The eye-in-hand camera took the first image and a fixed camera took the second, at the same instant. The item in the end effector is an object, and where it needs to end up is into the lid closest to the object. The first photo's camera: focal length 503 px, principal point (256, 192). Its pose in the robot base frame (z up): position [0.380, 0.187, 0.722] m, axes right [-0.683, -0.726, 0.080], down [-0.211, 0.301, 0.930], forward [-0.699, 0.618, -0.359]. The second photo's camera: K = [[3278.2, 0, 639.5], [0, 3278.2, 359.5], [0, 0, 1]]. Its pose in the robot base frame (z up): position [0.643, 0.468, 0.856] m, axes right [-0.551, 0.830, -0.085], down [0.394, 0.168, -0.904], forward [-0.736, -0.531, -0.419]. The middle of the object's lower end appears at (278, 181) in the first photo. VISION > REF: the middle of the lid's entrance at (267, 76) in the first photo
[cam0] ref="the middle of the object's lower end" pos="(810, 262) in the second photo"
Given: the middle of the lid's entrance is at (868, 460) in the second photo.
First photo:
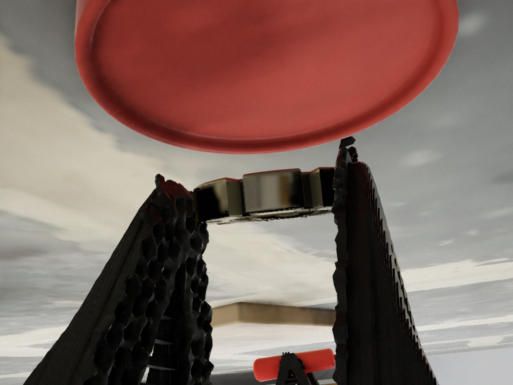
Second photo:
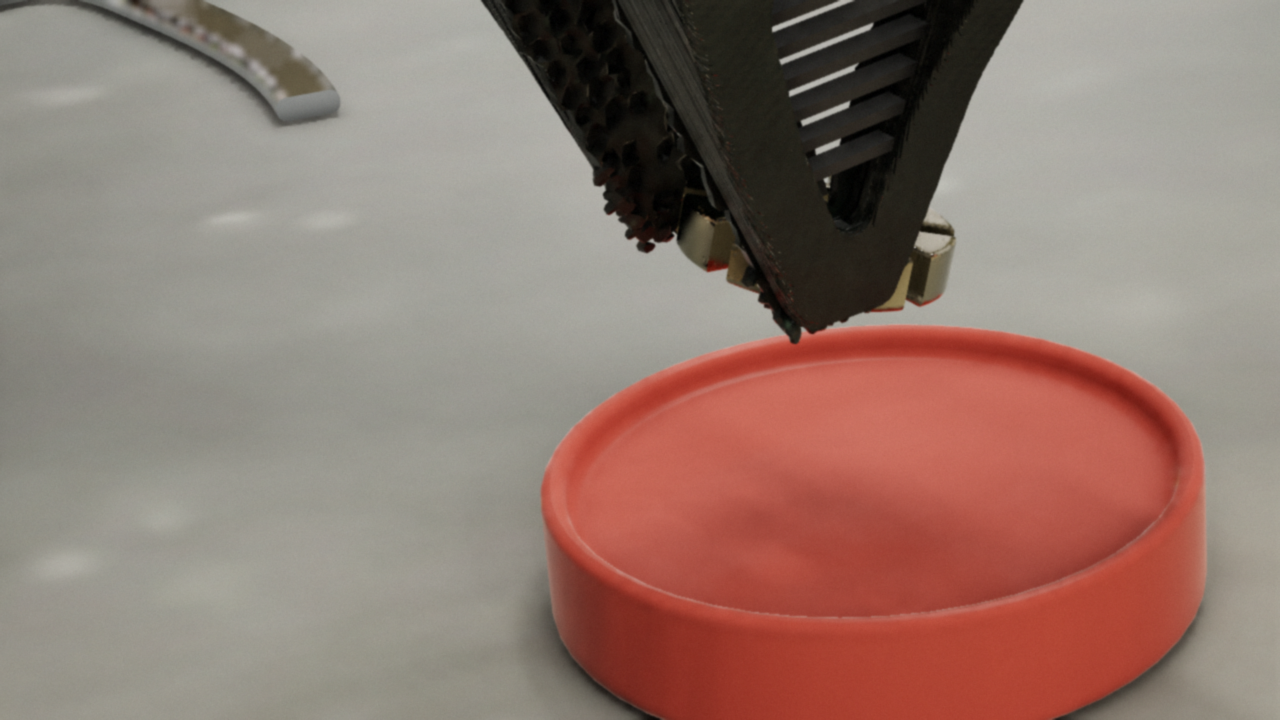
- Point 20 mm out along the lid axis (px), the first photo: (275, 147)
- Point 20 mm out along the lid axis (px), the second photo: (860, 329)
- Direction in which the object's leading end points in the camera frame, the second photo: [-0.16, 0.92, 0.35]
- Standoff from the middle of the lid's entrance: 31.4 mm
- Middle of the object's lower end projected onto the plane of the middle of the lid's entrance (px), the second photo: (825, 470)
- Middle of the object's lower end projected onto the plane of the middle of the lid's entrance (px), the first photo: (265, 61)

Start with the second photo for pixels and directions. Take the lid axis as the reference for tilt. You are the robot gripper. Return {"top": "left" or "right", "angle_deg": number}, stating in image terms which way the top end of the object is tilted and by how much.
{"top": "right", "angle_deg": 14}

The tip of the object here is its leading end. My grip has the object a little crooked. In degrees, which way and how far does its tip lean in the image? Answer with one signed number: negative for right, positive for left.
14°

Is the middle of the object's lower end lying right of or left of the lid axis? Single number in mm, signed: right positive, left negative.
-6.1

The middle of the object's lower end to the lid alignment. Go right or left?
Right

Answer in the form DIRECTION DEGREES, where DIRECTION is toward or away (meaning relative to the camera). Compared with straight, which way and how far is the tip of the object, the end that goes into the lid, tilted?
toward 5

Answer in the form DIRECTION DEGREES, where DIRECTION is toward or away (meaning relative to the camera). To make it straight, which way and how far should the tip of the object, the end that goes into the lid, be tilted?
away 5

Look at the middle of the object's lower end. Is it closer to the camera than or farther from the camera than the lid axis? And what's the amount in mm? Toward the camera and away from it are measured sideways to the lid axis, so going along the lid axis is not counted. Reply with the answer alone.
2.2 mm closer
